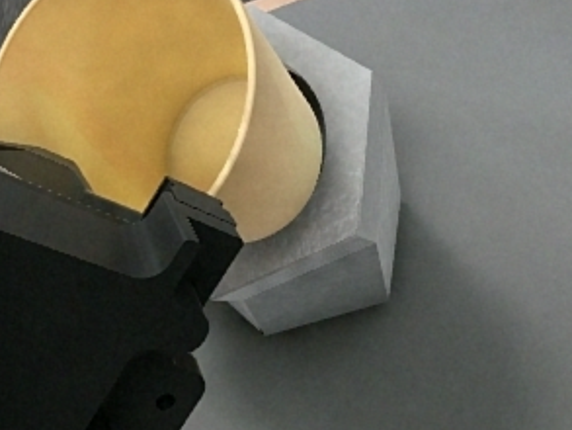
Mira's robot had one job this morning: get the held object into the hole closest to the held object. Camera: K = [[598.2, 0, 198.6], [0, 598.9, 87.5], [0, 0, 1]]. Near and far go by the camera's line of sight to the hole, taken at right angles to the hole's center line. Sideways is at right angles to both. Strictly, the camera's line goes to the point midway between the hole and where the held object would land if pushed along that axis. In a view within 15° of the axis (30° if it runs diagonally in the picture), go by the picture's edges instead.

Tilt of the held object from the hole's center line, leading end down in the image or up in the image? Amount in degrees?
Up, 1 deg
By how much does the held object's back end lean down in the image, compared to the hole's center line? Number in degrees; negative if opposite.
1
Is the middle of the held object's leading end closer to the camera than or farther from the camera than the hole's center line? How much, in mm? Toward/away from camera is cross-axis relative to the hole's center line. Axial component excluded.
Closer, 5.3 mm
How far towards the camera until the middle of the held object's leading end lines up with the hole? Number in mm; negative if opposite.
-5.3
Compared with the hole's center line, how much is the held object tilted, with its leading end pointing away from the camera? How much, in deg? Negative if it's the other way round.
-1
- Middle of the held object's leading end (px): [240, 154]
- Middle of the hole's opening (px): [232, 142]
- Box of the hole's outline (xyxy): [151, 53, 325, 239]
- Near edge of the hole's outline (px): [315, 185]
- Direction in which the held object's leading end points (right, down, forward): [0.47, 0.28, 0.84]
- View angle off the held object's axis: 27 deg
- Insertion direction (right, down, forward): [0.45, 0.29, 0.85]
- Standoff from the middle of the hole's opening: 1.6 mm
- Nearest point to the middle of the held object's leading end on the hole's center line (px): [230, 141]
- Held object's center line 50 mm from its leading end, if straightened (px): [166, 117]
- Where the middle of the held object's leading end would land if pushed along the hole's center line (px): [242, 155]
